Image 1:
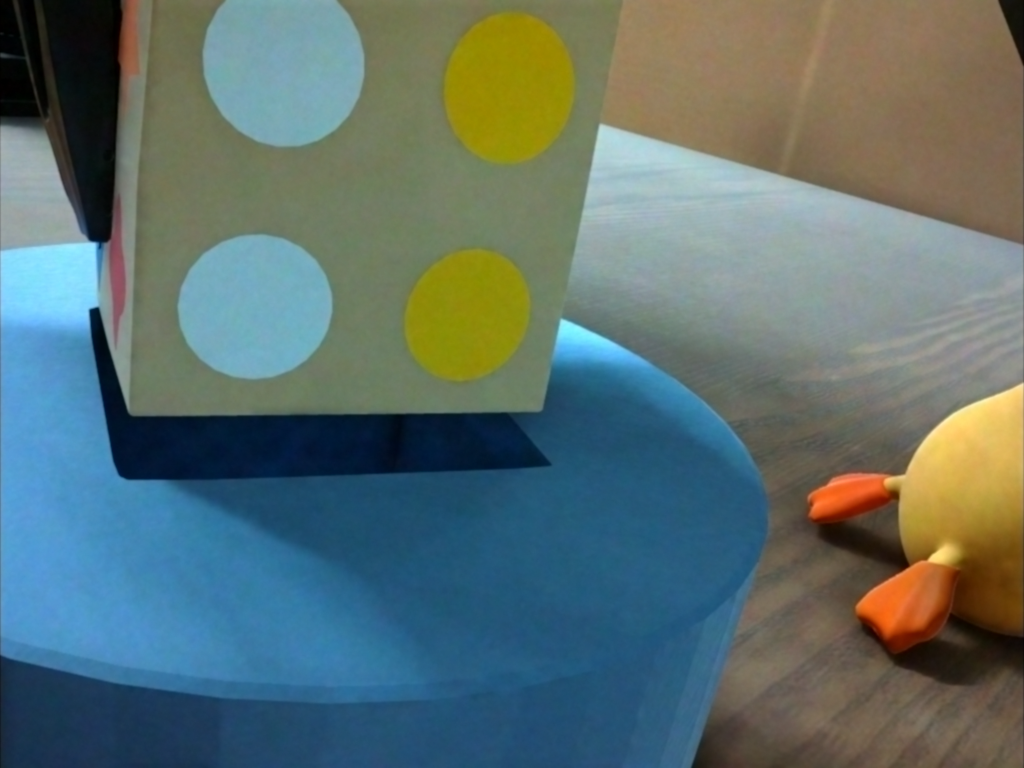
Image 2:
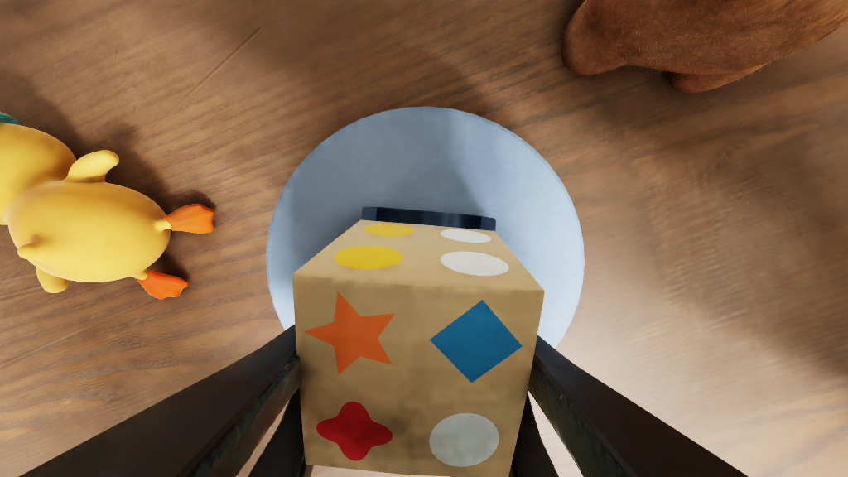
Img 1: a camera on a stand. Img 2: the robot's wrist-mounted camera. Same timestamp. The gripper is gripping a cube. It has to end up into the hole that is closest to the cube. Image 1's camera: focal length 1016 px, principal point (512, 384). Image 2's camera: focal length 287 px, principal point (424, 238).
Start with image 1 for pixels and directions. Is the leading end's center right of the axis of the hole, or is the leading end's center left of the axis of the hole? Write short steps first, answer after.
Leading end at (302, 355), hole at (305, 381)
Gap along the axis ≈ 2.3 mm
Pushed straight in, it lands at (300, 371)
Its miss has a component of 5.7 px left
Scale that way ≈ 7.72 px/mm
Offset = 5.7 / 7.72 = 0.7 mm
Answer: left
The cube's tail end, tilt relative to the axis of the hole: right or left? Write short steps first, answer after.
Leading end at (302, 355)
30 mm back along its center line: (324, 125)
If it were straight, that would be at (331, 128)
The difference has a component of 6.9 px left
At about 8.31 px/mm, that's 6.9 / 8.31 = 0.8 mm
Its tail end leans asin(0.8 / 30) = 2° that way, so its leading end points right
Answer: left
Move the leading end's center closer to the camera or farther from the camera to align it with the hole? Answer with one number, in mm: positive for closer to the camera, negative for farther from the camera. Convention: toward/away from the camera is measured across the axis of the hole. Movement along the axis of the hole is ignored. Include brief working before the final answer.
Image 1: leading end at (302, 355), hole at (305, 381)
Image 2: leading end at (421, 286), hole at (422, 276)
Let g be the gap along the axis, d the offset away from image 1's camera, and s the offset to the right in image 1
s ≈ -0.7 mm
In image 1 it looks 3.4 mm out along the axis: 0.92 g + 0.39 d = 3.4
In image 2 it looks 3.9 mm out along the axis: 0.33 g + 0.91 d - 0.27 s = 3.9
Solving: g = 2.3 mm, d = 3.2 mm
Answer: 3.2
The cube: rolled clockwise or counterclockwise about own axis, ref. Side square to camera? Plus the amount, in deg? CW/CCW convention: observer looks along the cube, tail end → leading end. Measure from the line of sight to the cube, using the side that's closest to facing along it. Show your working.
Across its leading end, its midline runs from (107, 352) to (469, 357)
Square to the camera, that would run from (110, 336) to (481, 372)
So it's rolled about 16° counterclockwise
Answer: counterclockwise, 16°
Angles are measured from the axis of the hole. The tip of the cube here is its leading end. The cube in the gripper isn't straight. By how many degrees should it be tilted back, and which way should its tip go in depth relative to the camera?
4°, tip away from the camera
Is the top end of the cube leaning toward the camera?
No
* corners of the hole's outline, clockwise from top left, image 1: (86, 304), (422, 319), (559, 469), (113, 482)
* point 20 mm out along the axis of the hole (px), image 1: (324, 233)
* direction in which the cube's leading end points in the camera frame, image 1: [-0.15, 0.94, 0.30]
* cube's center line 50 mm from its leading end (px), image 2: (413, 389)
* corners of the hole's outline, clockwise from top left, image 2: (361, 203), (498, 217), (479, 342), (354, 329)
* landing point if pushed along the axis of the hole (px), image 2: (421, 284)
